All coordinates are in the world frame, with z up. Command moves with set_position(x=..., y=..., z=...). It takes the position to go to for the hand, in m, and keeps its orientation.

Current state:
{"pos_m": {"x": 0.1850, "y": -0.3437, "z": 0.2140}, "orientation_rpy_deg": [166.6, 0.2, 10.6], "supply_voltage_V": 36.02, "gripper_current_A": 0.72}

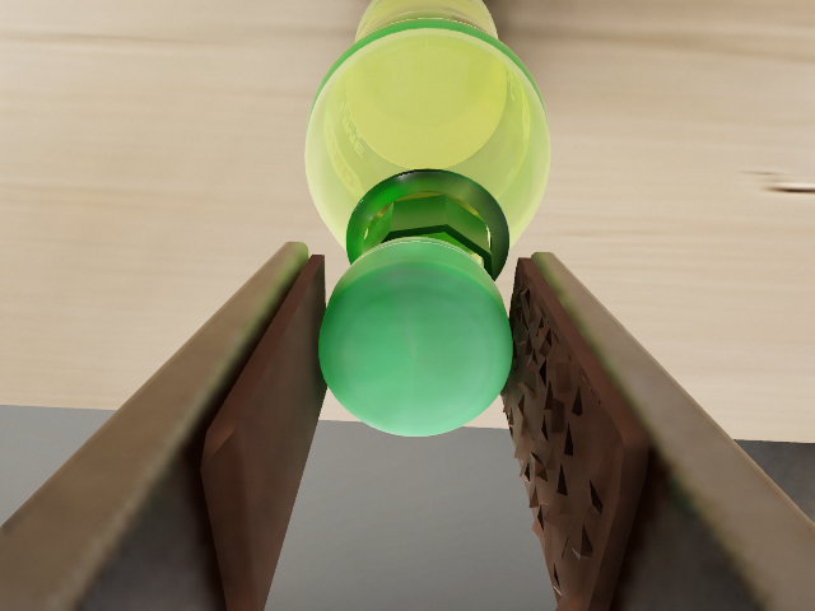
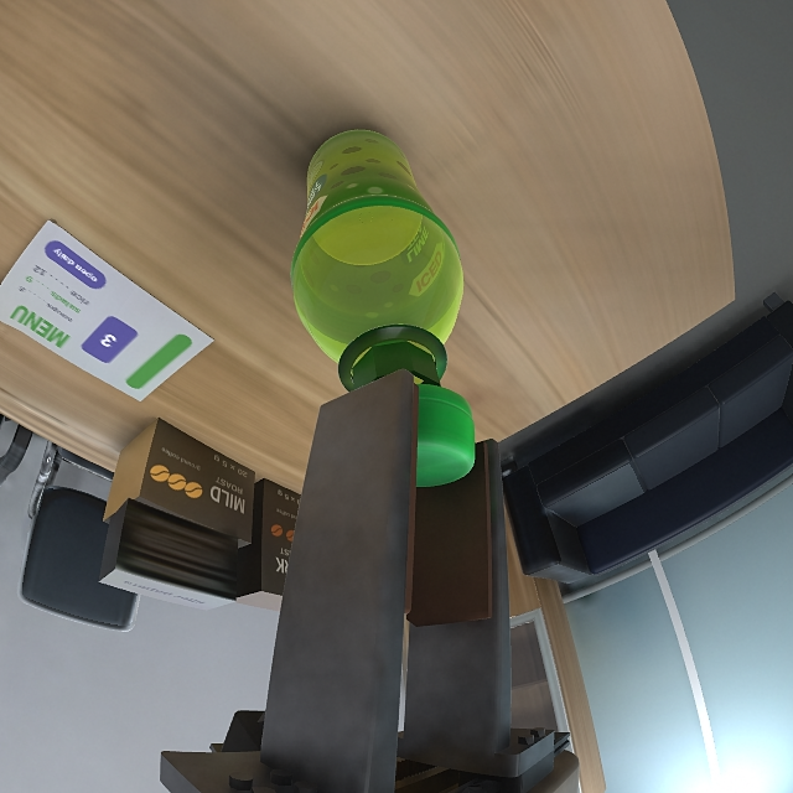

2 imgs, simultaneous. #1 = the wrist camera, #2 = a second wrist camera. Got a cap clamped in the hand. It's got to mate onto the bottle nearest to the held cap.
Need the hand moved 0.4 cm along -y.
set_position(x=0.1850, y=-0.3477, z=0.2140)
